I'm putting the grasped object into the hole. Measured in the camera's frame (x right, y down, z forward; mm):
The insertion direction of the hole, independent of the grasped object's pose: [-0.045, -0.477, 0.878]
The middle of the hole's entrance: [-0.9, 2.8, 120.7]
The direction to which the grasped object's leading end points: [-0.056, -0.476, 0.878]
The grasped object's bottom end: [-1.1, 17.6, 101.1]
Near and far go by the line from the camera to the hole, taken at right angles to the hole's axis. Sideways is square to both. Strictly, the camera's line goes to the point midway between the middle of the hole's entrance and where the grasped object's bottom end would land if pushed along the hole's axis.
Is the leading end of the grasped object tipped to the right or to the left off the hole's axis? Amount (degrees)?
Left, 1 degree
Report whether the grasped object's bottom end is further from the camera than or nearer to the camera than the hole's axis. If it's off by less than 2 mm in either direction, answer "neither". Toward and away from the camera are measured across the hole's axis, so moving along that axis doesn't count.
Further
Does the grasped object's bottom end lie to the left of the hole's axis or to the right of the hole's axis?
Left
